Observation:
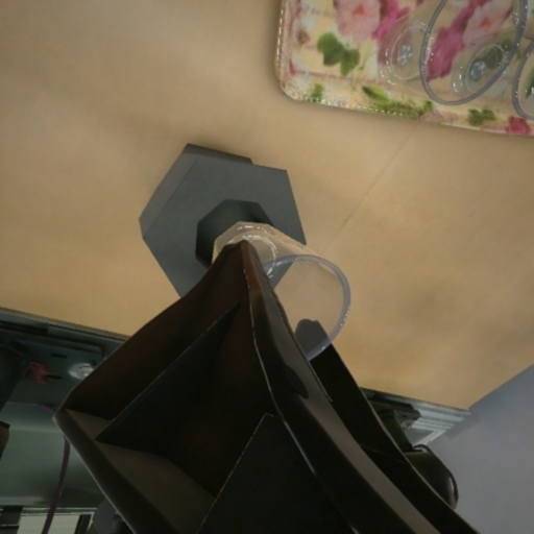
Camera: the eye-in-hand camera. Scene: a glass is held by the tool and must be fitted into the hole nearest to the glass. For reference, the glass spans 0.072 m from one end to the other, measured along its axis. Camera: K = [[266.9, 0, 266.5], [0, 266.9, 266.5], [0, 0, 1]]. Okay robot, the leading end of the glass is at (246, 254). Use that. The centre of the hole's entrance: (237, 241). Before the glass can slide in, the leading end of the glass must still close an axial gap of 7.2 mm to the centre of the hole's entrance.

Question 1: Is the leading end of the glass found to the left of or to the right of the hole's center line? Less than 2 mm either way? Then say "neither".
right
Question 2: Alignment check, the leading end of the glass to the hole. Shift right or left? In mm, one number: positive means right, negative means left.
-4.0
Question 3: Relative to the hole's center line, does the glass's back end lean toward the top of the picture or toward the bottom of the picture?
down
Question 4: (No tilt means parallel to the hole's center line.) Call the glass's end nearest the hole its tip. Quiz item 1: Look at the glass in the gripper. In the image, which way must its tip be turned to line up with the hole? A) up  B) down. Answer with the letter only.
B
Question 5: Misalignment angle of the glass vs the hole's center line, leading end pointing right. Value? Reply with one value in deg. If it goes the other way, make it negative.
7
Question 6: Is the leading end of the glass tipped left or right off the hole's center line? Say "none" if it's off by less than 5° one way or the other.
right
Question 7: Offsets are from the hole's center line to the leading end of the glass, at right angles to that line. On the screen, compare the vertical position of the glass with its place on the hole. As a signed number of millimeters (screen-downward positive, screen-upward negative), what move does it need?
-7.5 mm
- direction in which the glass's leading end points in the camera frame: [-0.33, -0.45, 0.83]
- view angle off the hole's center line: 26°
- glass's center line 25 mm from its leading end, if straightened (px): (262, 268)
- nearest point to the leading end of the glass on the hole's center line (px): (240, 244)
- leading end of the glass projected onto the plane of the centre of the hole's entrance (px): (243, 251)
